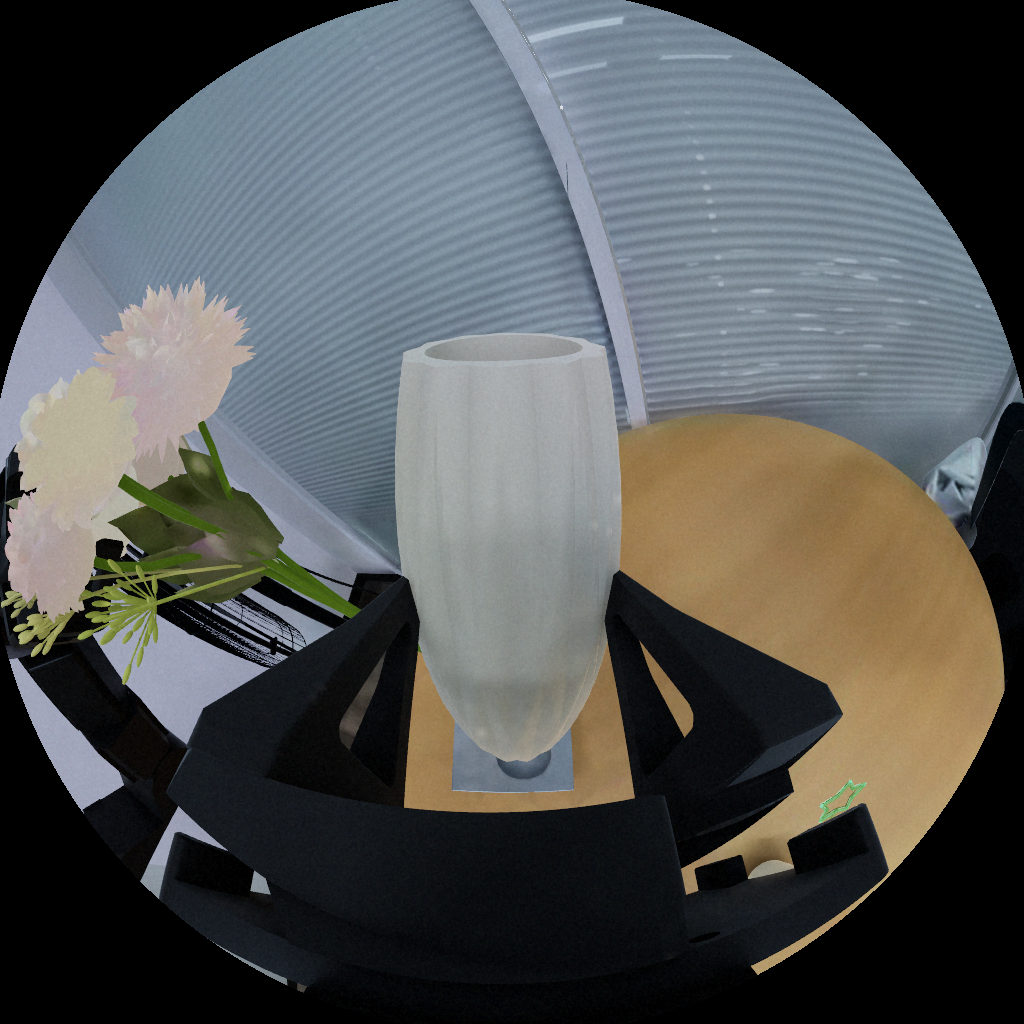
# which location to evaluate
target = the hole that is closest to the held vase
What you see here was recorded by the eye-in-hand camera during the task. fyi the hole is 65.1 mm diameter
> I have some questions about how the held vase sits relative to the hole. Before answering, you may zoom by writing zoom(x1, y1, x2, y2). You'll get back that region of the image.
zoom(200, 230, 780, 810)
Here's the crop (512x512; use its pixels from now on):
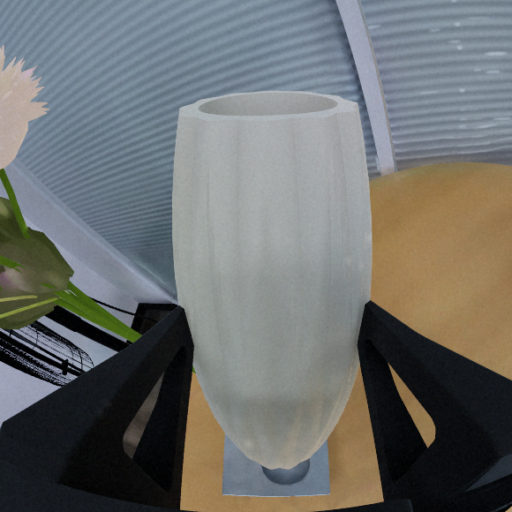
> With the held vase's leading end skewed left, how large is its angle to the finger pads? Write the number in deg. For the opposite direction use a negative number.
0
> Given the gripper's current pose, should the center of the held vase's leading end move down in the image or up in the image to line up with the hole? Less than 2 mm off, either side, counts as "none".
none
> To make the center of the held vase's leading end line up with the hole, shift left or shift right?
right
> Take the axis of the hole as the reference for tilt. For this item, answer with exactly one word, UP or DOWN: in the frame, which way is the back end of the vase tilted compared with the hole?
UP
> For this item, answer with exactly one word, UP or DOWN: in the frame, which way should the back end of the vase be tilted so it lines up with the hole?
DOWN
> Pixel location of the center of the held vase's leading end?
[279, 438]
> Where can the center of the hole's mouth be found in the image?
[285, 460]
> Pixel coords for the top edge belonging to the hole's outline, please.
[285, 435]
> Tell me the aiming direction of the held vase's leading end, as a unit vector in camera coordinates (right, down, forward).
[0.02, 0.81, 0.58]
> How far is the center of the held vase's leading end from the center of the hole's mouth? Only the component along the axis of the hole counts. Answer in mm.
Hard to tell from nearly end-on: roughly 146 to 190 mm. A look from the side would settle it.
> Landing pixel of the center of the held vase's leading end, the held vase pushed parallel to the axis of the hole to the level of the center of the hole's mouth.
[282, 460]
